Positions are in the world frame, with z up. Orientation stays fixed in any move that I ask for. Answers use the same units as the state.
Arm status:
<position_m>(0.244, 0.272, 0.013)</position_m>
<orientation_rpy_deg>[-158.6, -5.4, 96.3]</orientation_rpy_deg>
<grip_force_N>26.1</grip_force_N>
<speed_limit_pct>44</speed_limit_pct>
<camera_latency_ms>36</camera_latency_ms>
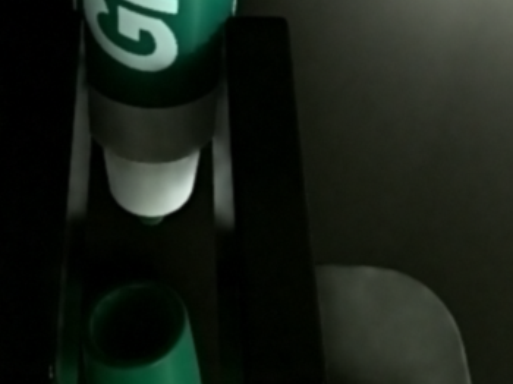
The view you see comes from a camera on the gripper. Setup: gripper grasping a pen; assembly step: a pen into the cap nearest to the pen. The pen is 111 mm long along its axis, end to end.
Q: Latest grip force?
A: 26.1 N

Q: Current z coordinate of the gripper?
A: 0.013 m

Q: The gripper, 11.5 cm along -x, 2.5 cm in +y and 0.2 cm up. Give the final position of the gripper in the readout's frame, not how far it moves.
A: (0.129, 0.297, 0.015)
